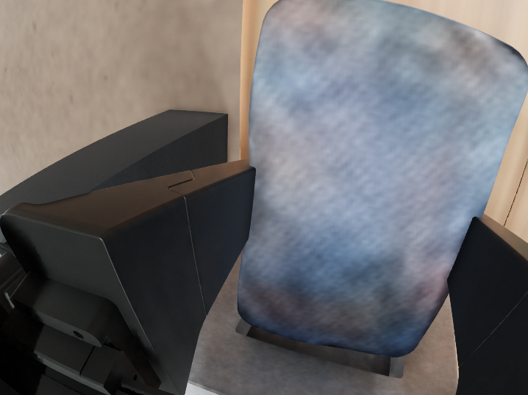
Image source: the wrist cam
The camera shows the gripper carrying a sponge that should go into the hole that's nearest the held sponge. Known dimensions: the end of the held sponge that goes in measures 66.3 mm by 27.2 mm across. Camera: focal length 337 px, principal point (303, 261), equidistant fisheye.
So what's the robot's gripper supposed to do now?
Tilt the sponge's tail end 3° toward the viewer, pivoting on its leading end. Turn it 5° clockwise, as seen from its tail end. Then guide it straight in.
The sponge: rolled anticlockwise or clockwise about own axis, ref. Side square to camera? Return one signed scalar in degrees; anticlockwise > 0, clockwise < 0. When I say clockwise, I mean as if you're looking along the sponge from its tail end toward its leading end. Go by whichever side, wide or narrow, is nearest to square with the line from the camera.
5
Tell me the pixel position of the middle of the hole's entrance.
(325, 331)
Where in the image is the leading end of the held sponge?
(327, 323)
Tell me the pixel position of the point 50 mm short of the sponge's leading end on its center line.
(357, 209)
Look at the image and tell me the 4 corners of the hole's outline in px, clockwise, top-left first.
(258, 286), (405, 327), (402, 380), (233, 332)
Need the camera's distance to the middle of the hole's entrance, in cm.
13.6 cm
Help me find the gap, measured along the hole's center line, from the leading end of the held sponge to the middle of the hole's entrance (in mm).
5 mm
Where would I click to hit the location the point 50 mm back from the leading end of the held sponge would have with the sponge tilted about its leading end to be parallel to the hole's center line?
(358, 212)
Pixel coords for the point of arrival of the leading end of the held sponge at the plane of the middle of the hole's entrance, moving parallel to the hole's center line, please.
(325, 331)
